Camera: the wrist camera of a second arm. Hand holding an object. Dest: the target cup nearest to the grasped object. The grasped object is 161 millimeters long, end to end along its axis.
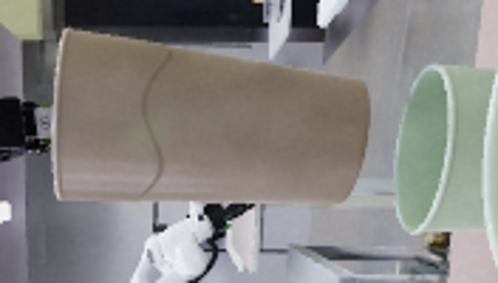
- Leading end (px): (350, 143)
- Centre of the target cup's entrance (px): (419, 151)
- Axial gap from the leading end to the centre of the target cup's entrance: 37 mm
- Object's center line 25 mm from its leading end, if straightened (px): (305, 143)
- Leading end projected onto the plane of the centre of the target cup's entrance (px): (418, 144)
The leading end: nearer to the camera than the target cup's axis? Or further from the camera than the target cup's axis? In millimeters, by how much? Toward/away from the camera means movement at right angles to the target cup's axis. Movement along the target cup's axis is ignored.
Can't tell exactly from this view: probably between 14 mm nearer and 7 mm further. I'd look again from closer, or from another side.
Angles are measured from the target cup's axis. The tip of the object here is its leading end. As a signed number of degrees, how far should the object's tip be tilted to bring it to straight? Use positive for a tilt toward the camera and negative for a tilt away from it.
+3°
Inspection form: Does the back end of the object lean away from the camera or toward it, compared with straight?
The back end leans 3° toward the camera.
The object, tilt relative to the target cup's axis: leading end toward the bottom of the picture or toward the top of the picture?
Down
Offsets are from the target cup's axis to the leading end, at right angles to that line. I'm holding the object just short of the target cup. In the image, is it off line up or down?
up
